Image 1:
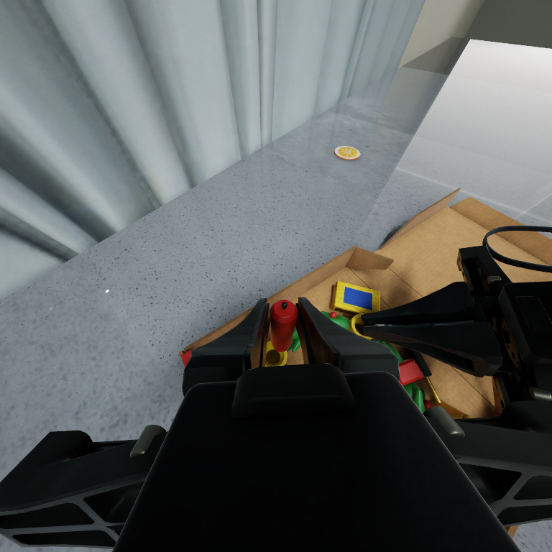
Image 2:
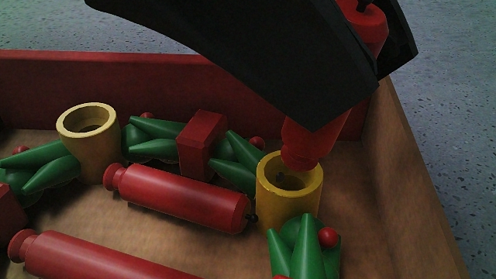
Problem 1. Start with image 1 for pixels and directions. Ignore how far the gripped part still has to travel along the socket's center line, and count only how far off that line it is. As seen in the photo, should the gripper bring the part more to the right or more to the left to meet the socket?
It should bring it more to the left.
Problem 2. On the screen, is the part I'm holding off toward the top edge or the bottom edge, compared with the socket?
top
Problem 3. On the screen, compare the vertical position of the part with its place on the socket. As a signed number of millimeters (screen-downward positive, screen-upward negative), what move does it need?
+6 mm
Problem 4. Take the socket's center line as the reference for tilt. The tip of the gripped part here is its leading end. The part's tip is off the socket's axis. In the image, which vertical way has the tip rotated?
Down
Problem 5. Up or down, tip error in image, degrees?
Down 12°
